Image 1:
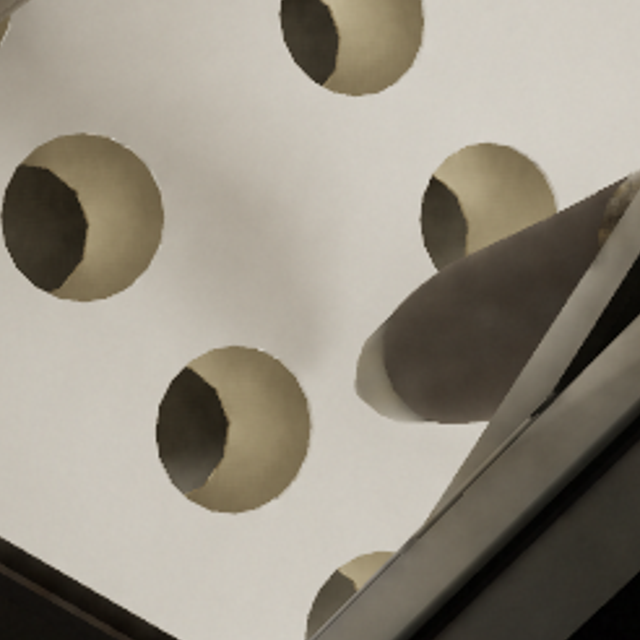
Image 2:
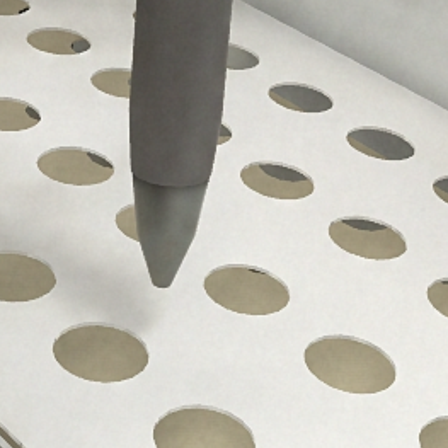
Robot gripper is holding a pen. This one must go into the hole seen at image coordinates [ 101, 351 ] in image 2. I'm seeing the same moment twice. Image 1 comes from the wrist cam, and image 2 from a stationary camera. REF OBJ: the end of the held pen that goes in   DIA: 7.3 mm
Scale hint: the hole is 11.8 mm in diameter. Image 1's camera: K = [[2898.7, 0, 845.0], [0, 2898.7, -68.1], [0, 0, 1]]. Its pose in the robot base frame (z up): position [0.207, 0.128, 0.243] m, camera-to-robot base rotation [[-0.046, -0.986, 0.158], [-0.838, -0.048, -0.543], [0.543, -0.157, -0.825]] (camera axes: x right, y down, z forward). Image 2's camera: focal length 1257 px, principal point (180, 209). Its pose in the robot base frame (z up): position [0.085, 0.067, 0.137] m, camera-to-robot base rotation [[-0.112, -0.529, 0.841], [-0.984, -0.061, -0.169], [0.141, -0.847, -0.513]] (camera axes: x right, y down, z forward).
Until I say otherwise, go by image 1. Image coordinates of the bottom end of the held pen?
(370, 386)
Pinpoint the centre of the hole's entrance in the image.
(235, 429)
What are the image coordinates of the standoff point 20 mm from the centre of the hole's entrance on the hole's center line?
(347, 424)
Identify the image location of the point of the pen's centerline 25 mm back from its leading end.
(510, 327)
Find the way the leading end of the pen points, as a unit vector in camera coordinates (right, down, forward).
[-0.49, 0.28, 0.83]
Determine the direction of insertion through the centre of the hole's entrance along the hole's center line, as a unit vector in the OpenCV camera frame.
[-0.54, 0.16, 0.82]
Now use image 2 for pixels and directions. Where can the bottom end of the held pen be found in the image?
(161, 283)
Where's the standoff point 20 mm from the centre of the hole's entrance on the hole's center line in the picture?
(120, 213)
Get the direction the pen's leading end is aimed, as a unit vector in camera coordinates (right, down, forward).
[-0.08, 0.91, 0.41]
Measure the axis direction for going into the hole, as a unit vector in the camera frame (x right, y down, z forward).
[-0.14, 0.85, 0.51]
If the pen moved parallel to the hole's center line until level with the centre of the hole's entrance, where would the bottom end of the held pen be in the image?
(152, 340)
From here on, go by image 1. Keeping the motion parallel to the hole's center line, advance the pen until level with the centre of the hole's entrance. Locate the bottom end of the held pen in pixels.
(321, 389)
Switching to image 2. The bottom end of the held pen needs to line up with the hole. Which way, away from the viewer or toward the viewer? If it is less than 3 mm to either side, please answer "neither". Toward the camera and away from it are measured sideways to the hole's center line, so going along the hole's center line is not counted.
toward
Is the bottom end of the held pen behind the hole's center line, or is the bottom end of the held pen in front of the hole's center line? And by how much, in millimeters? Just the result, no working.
behind, 3.6 mm
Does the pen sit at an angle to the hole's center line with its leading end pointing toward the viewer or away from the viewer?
toward
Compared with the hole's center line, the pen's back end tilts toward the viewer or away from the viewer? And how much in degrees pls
away, 6°
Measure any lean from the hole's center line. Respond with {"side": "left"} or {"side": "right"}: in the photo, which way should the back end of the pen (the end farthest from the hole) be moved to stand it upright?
{"side": "right"}
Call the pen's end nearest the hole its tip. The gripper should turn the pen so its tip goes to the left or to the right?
So the tip goes to the left.
